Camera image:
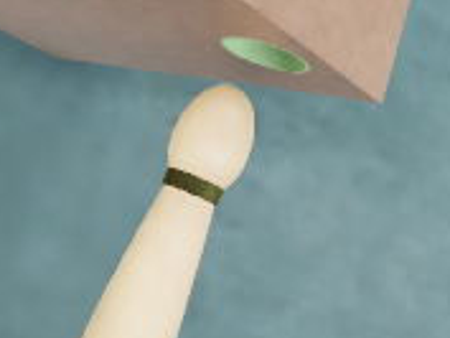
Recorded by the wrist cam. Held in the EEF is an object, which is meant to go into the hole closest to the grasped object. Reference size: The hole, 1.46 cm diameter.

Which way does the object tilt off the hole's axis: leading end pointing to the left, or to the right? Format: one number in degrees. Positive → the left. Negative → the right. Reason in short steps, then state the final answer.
Leading end at [234, 87]
30 mm back along its center line: [169, 242]
If it were straight, that would be at [183, 248]
The difference has a component of 15.2 px to the left
At about 5.72 px/mm, that's 15.2 / 5.72 = 2.7 mm
Its tail end leans asin(2.7 / 30) = 5° that way, so its leading end points to the right
Final answer: -5

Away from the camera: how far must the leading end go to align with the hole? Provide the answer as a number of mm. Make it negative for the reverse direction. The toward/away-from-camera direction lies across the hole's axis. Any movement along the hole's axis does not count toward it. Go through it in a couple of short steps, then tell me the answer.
Leading end at [234, 87], hole at [264, 55]
Gap along the axis ≈ 5.3 mm
Pushed straight in, it lands at [243, 60]
Its miss has a component of 11.3 px further from the camera
Scale that way ≈ 1.34 px/mm
Offset = 11.3 / 1.34 = 8.4 mm
Final answer: -8.4

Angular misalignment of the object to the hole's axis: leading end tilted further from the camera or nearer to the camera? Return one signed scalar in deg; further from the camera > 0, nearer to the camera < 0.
+2
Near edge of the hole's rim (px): [268, 45]
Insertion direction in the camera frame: [0.29, -0.94, 0.17]
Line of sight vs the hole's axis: 76°
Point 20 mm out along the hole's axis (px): [229, 167]
